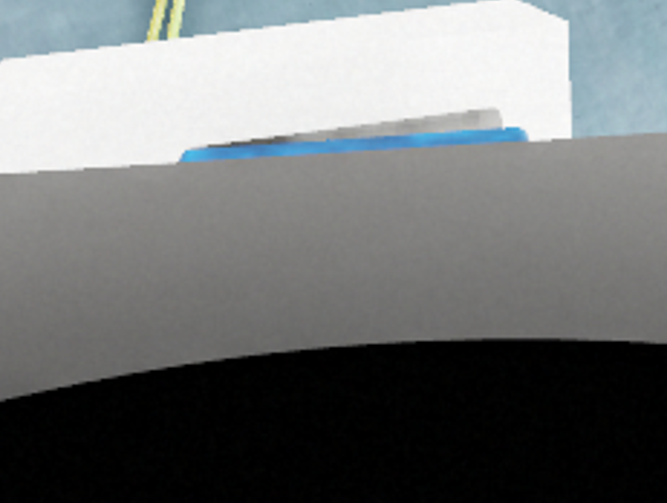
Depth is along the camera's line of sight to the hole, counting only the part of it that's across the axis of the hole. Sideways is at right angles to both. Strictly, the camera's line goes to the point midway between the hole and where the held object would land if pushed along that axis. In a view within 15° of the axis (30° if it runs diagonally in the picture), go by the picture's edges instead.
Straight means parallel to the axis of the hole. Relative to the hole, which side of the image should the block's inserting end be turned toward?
Left

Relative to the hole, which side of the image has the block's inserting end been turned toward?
Right

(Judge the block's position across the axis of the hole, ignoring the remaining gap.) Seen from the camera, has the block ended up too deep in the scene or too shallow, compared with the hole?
Too shallow

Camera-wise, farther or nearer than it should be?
Nearer

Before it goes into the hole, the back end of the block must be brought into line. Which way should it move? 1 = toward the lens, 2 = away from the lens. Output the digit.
1

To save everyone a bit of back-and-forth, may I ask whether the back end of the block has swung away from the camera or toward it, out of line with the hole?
Away

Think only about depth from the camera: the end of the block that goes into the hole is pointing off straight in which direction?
Toward the camera
